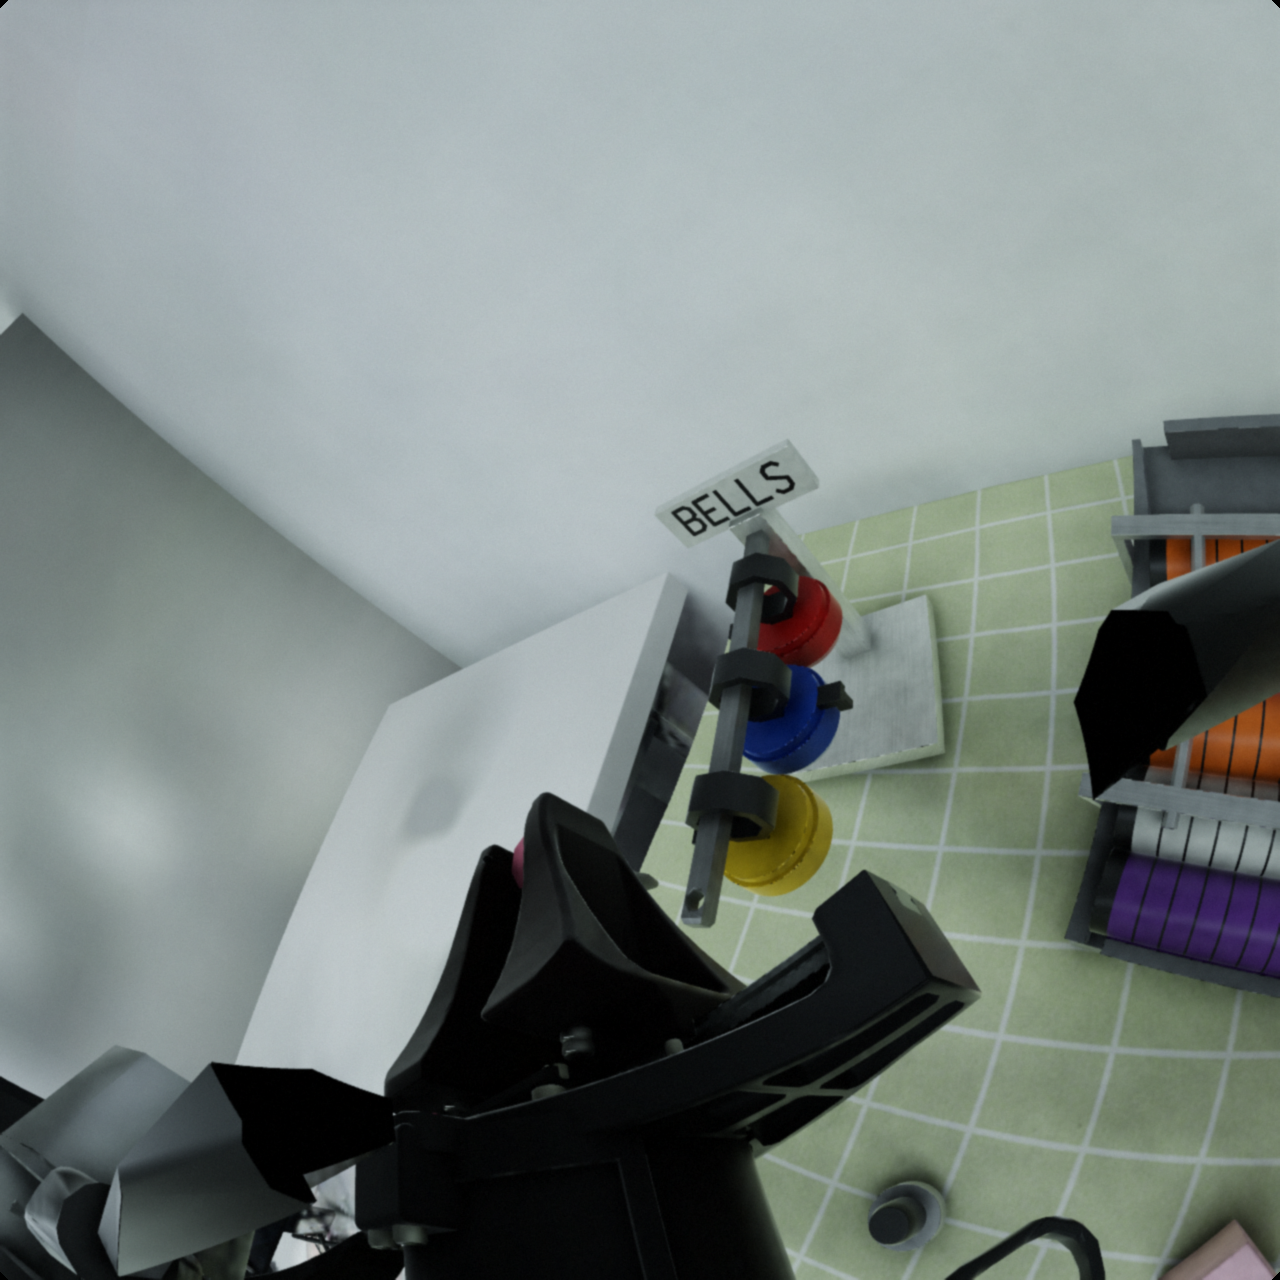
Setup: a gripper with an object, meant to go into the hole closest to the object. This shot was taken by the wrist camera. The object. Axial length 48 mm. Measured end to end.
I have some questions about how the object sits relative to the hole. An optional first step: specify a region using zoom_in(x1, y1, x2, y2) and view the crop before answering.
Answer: zoom_in(620, 840, 720, 940)
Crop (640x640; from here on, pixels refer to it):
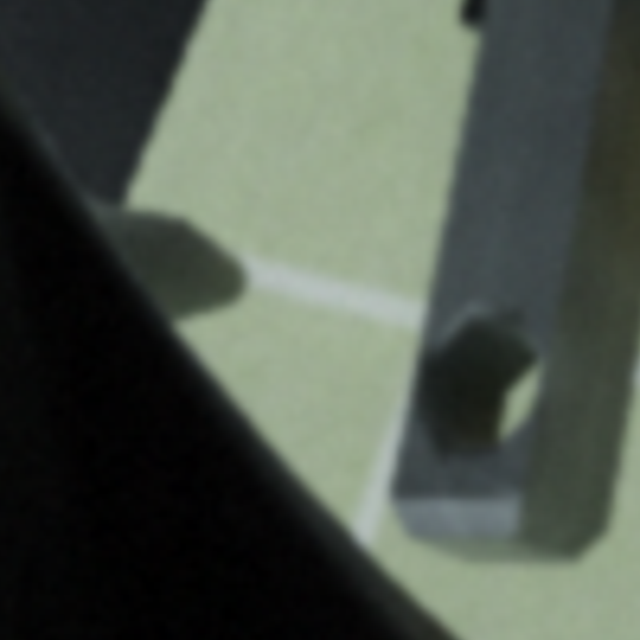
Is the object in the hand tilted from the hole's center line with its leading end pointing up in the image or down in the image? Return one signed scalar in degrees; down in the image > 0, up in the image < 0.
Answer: -11.1
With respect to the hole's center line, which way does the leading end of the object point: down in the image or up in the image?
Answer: up
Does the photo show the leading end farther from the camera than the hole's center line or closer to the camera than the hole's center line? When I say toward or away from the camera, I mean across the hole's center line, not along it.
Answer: farther
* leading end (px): (233, 281)
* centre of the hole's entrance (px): (477, 382)
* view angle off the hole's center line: 42.1°
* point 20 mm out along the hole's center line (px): (214, 257)
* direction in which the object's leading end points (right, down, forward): [0.68, 0.38, 0.63]
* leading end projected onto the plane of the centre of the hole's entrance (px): (438, 378)
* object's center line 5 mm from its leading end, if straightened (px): (164, 248)
